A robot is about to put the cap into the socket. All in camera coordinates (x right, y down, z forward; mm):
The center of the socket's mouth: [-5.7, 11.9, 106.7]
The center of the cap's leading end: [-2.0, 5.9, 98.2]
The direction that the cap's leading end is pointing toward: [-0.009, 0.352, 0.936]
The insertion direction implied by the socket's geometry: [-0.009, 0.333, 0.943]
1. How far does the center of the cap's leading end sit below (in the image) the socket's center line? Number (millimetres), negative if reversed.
-3

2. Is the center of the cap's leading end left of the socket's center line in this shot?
no

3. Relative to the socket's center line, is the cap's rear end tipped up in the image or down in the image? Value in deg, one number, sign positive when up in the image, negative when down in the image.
+1
